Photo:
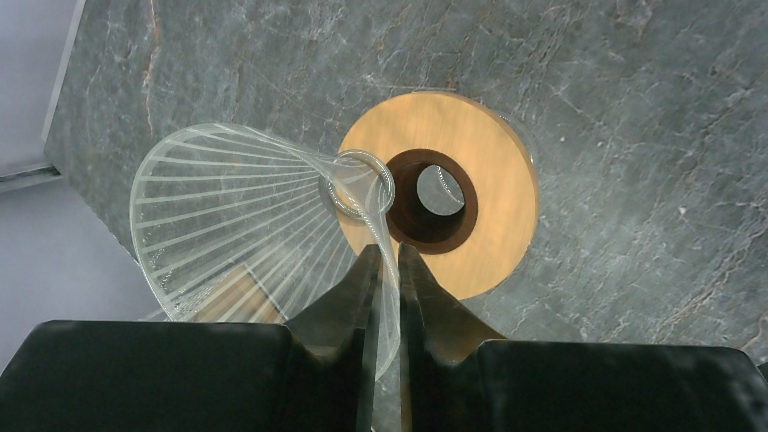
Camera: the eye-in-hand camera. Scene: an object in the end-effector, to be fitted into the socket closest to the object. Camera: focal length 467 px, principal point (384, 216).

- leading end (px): (360, 184)
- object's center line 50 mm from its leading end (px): (302, 236)
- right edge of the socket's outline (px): (464, 209)
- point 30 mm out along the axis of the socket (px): (401, 220)
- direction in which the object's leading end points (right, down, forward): [0.37, -0.42, 0.83]
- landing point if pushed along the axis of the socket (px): (410, 158)
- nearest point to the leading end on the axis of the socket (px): (377, 239)
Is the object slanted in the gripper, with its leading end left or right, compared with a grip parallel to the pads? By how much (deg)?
right, 20°
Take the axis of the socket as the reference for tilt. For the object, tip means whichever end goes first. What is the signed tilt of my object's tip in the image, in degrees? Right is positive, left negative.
-5°
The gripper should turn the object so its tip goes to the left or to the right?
So the tip goes to the right.
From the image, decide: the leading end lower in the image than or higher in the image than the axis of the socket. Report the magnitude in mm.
higher, 25 mm
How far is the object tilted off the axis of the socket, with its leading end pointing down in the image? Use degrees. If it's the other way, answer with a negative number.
-6
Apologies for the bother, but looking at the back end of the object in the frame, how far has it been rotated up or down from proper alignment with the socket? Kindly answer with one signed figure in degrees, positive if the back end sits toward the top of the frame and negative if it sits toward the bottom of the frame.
-6°
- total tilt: 8°
